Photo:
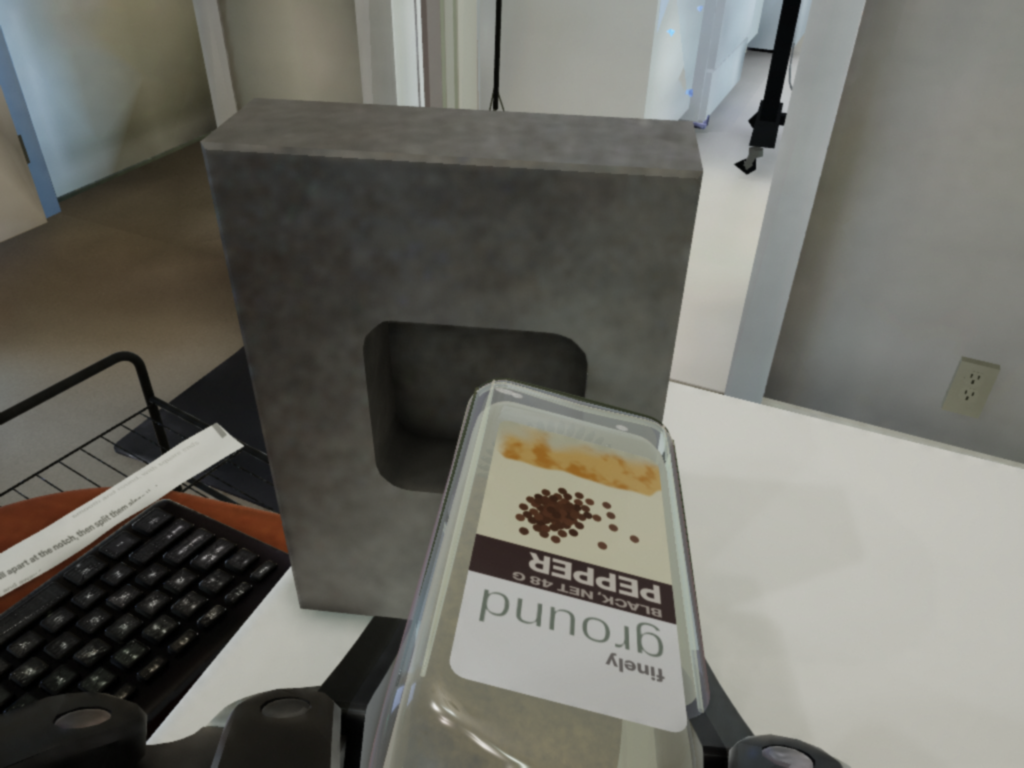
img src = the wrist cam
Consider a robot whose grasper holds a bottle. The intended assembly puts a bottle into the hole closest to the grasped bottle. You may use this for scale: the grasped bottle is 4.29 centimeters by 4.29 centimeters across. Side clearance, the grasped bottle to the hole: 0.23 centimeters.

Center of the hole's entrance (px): [475, 418]
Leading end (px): [552, 475]
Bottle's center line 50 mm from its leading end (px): [536, 656]
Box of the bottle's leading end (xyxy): [437, 365, 681, 571]
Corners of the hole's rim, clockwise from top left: [359, 318], [591, 335], [576, 506], [378, 487]
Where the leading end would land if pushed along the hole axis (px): [555, 447]
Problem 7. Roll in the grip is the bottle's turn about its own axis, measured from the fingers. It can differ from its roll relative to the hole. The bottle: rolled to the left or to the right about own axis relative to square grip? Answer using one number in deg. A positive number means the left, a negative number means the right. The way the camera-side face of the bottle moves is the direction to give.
-12
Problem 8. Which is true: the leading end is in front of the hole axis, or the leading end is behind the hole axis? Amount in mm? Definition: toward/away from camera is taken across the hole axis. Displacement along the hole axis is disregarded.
Behind, 4.2 mm
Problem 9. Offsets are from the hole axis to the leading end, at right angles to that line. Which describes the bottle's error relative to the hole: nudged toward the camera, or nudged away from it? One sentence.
It's nudged away from the camera.
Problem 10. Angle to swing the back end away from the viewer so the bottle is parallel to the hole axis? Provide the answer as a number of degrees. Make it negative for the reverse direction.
7
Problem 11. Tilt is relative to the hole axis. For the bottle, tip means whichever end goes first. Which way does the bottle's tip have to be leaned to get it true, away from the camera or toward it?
Toward
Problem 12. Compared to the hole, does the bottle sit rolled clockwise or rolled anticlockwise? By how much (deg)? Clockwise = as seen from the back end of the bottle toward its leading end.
Clockwise, 13°
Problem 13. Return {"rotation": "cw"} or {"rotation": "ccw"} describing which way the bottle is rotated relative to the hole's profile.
{"rotation": "cw"}
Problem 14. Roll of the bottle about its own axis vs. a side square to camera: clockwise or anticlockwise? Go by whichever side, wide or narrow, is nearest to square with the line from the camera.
Clockwise
